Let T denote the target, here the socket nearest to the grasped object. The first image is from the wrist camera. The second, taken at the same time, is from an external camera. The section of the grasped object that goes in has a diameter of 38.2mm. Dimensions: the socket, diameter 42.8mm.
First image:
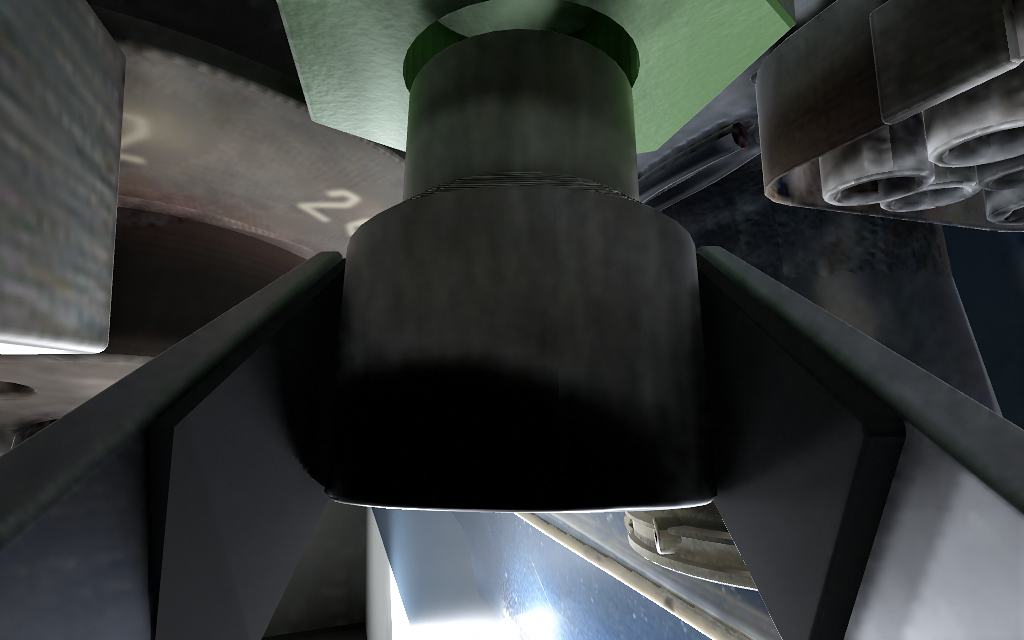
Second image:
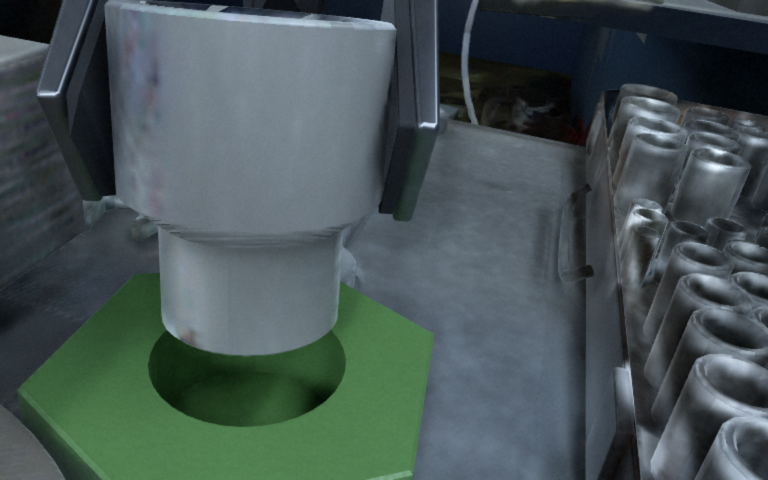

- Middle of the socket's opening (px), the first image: (520, 81)
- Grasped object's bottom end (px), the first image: (520, 111)
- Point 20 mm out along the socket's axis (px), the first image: (523, 185)
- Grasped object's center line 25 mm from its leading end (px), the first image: (520, 243)
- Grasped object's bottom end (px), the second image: (252, 313)
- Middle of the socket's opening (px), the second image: (250, 356)
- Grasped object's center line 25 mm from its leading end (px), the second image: (253, 207)
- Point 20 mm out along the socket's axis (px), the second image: (252, 280)
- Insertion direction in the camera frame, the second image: [-0.12, 0.88, 0.47]
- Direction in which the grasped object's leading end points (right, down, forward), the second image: [-0.09, 0.93, 0.35]
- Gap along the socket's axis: 8 mm
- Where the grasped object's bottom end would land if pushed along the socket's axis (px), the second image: (251, 343)
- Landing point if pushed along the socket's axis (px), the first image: (519, 66)
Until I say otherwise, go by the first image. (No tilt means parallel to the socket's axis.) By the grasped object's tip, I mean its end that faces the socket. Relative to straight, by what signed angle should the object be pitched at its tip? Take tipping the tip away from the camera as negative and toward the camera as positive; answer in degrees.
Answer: +8°
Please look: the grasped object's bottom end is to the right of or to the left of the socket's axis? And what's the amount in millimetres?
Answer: 0 mm
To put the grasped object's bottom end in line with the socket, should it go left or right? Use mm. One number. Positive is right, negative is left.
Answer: 0
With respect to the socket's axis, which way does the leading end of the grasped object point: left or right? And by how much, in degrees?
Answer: Right, 1 degree
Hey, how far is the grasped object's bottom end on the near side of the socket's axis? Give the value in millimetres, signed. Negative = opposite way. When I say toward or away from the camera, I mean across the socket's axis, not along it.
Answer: 5
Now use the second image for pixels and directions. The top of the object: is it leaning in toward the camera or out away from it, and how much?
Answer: Out away from the camera, 8 degrees
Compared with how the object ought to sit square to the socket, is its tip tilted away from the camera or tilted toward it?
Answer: Toward it
